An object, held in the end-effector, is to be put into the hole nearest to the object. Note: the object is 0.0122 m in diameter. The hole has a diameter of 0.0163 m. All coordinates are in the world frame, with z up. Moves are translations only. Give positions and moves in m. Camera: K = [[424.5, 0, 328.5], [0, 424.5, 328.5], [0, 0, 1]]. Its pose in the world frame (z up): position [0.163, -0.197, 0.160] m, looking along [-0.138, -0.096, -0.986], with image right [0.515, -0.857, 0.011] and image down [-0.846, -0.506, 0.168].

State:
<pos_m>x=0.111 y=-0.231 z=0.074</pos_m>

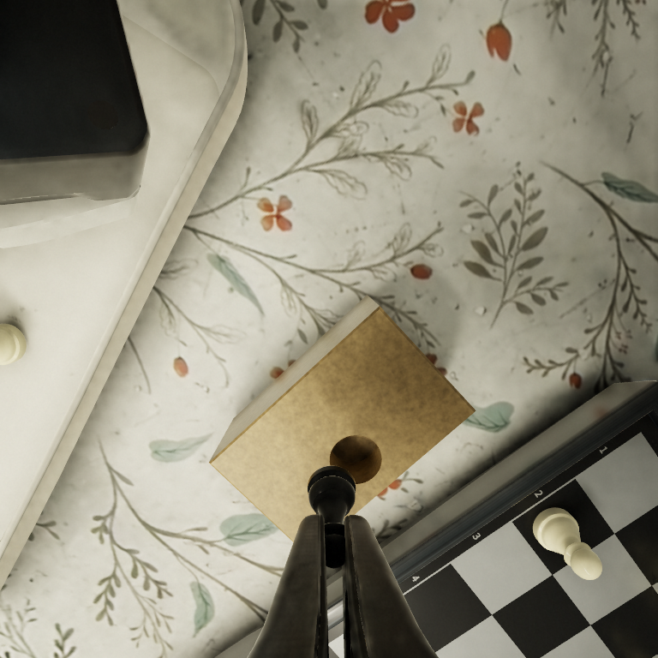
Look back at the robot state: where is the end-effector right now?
x=0.111 y=-0.231 z=0.074
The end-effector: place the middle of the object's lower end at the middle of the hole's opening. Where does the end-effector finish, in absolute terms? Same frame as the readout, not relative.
x=0.111 y=-0.240 z=0.052
